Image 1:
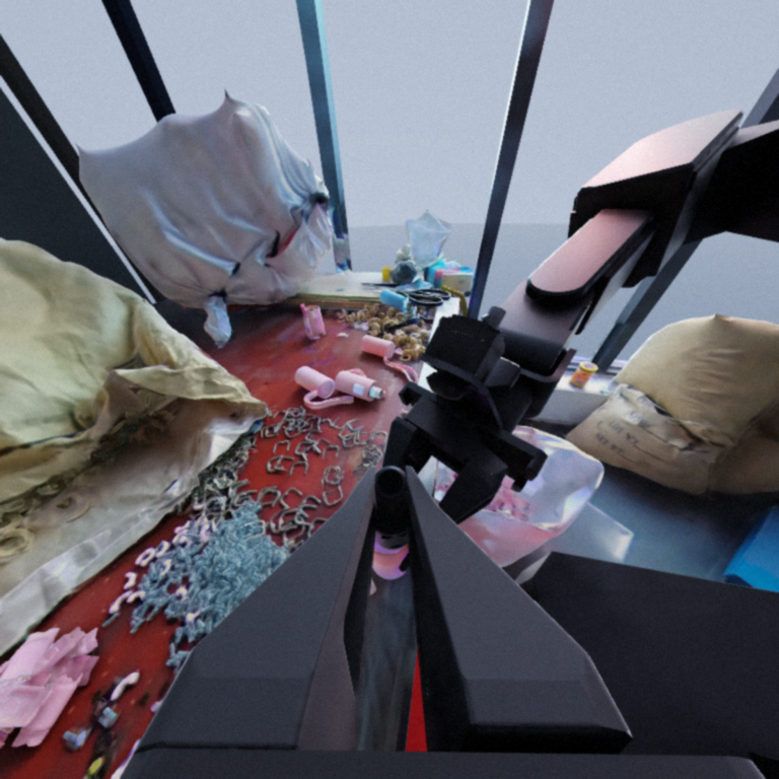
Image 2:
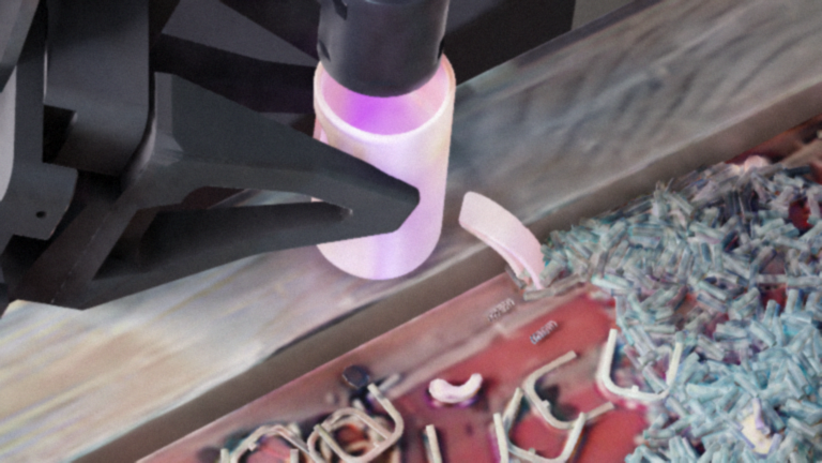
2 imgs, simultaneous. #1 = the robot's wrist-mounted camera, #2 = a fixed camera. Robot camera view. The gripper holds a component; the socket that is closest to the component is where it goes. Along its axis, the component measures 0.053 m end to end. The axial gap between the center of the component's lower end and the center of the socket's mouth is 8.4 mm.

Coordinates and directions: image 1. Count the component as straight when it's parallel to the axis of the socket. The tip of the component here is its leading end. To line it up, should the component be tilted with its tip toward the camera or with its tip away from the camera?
Tilt it 4° with its tip toward the camera.
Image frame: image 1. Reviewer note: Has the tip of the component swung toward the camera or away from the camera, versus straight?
The tip has swung 4° away from the camera.
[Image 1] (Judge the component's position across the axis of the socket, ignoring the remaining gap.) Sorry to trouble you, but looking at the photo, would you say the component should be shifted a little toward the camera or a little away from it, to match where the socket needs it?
away
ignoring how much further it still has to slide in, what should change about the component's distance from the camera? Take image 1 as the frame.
make it farther
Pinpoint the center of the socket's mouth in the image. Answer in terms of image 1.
(388, 525)
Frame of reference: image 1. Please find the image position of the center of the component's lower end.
(392, 521)
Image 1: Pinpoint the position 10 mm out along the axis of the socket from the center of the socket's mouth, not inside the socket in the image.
(387, 519)
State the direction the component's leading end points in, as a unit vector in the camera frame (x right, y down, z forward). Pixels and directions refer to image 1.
[0.02, 0.72, 0.70]
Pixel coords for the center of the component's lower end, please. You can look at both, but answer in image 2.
(379, 50)
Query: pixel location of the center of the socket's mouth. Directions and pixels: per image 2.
(384, 81)
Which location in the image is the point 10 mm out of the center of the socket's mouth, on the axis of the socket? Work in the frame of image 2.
(386, 54)
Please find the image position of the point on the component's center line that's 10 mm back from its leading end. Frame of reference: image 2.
(383, 21)
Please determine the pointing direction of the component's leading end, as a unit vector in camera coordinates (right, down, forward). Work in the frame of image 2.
[-0.08, 0.58, 0.81]
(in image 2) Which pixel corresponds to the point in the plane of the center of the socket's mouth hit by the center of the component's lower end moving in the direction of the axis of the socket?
(378, 73)
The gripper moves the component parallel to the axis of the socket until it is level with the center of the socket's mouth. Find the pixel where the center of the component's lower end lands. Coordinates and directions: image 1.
(392, 526)
